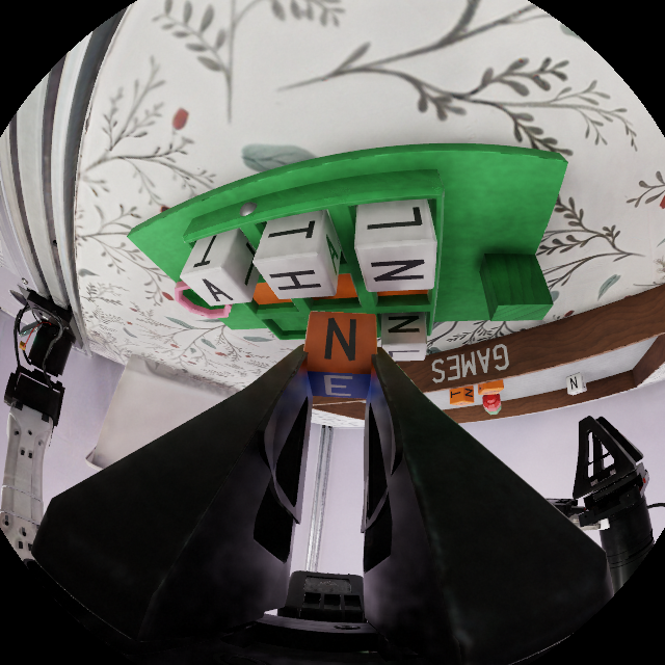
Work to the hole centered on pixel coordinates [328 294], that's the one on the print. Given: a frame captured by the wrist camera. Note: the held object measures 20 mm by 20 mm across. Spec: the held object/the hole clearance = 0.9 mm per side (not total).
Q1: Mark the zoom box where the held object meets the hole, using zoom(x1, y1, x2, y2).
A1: zoom(230, 210, 530, 510)
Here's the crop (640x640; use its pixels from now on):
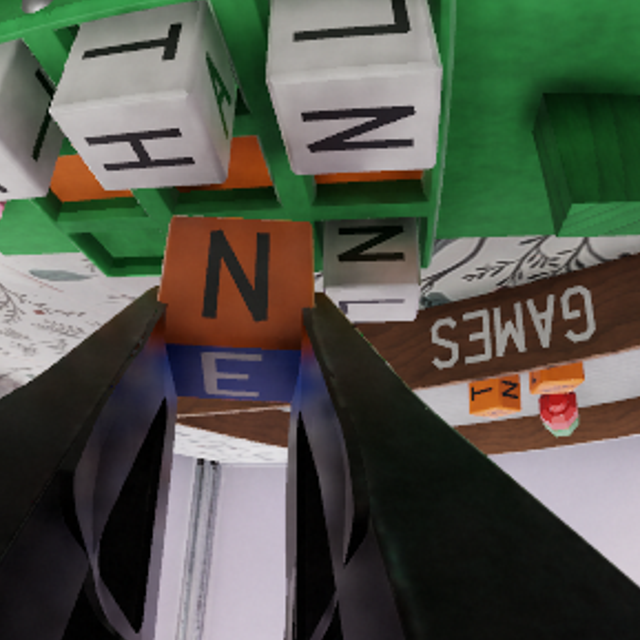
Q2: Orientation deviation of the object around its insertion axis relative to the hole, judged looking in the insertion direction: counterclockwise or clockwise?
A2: clockwise
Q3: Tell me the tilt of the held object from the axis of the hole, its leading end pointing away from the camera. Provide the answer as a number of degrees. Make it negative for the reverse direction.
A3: +9
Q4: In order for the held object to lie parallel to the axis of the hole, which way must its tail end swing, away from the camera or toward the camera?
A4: away
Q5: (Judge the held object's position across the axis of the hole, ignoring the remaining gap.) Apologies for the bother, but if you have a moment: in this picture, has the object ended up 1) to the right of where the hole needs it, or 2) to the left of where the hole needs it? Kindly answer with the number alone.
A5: 1
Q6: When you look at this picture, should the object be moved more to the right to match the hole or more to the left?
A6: left
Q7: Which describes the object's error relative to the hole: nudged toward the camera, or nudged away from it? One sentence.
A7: It's nudged toward the camera.
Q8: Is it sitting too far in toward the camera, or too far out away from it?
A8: Too far in toward the camera
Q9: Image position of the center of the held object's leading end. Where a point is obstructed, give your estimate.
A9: (240, 255)
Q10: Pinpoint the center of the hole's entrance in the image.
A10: (210, 179)
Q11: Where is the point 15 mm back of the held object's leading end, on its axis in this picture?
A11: (235, 343)
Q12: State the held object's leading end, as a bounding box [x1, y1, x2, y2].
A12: [170, 210, 313, 293]
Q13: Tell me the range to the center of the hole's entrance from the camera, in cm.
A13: 10.8 cm
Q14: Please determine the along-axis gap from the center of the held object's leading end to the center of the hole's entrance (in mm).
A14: 21
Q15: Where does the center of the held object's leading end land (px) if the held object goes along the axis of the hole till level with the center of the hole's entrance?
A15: (250, 144)
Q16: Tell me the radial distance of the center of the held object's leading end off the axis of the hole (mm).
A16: 14
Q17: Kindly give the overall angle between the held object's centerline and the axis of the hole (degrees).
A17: 9
